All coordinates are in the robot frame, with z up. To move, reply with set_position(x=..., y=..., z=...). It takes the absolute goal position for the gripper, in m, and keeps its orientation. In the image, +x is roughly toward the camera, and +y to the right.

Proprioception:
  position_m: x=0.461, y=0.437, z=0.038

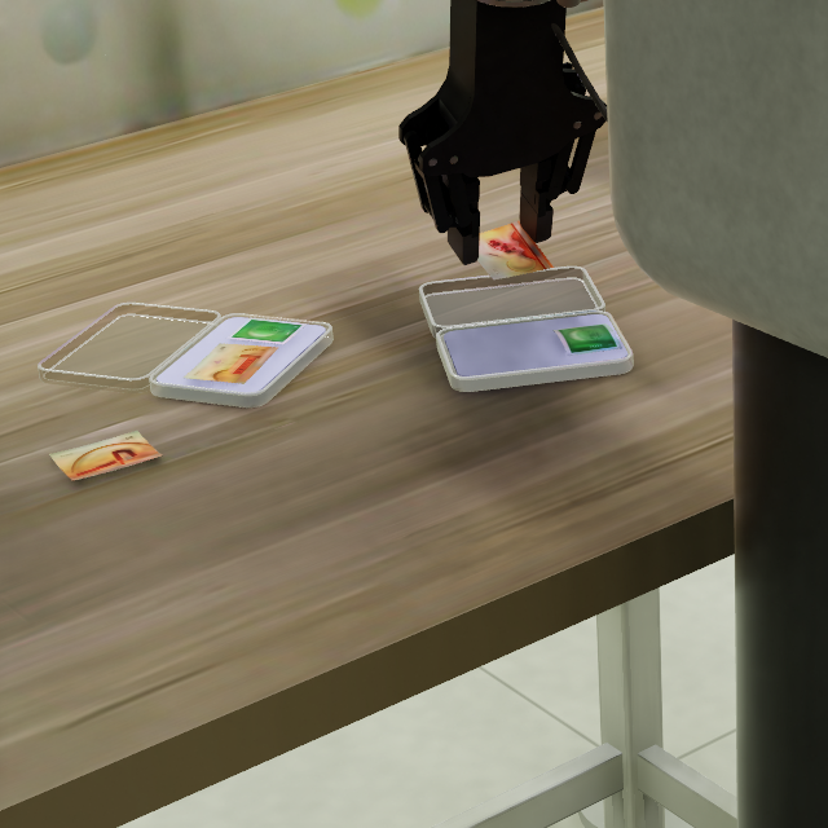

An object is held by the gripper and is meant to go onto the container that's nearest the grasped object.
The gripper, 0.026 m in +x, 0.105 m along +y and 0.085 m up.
set_position(x=0.487, y=0.542, z=0.123)
